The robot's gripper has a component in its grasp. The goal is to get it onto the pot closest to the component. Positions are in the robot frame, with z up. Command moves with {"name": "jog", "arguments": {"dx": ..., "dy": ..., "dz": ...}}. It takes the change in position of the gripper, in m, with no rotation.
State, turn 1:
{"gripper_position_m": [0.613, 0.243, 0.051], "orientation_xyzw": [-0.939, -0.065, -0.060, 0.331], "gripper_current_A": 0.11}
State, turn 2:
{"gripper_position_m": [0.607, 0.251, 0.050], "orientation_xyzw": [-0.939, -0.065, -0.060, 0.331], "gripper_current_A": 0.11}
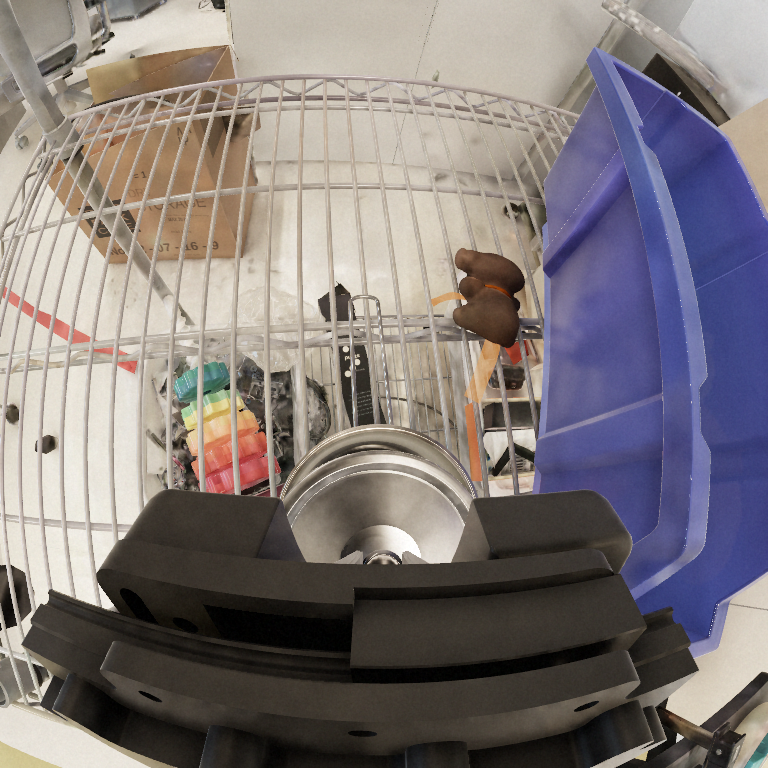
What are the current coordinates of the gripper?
[0.607, 0.251, 0.050]
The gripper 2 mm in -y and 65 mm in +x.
{"name": "jog", "arguments": {"dx": 0.065, "dy": -0.002, "dz": 0.000}}
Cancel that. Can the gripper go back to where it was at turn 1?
{"name": "jog", "arguments": {"dx": 0.006, "dy": -0.008, "dz": 0.001}}
